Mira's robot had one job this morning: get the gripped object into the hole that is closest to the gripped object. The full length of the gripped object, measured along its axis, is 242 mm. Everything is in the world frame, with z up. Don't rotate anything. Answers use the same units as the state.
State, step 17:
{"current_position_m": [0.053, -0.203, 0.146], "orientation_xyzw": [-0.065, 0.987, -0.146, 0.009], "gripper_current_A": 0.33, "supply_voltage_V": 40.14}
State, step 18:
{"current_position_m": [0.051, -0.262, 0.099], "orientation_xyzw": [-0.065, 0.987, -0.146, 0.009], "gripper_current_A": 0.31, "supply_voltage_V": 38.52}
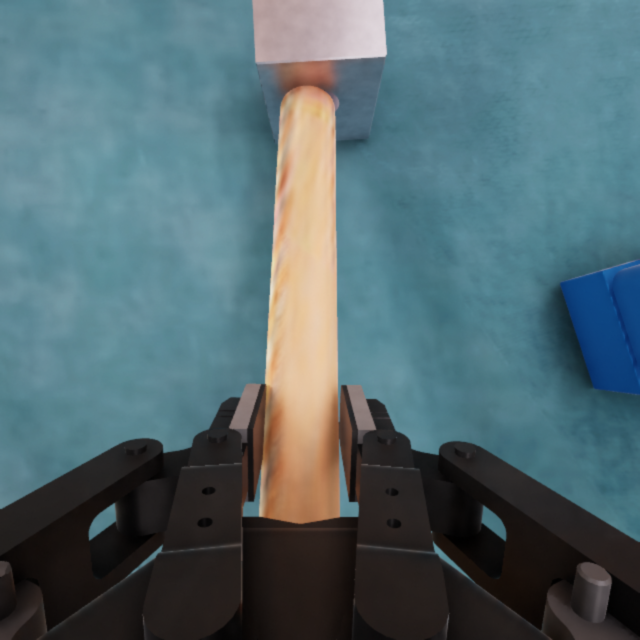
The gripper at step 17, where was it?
[0.053, -0.203, 0.146]
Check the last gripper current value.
0.31 A
